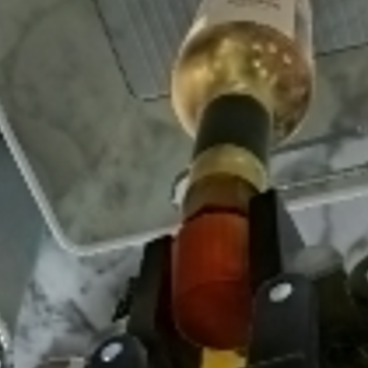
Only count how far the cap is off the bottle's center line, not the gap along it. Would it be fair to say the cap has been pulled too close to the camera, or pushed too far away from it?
pushed
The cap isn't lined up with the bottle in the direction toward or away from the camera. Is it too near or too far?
Too far
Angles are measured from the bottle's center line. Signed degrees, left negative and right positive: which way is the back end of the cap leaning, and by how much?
+4.3°
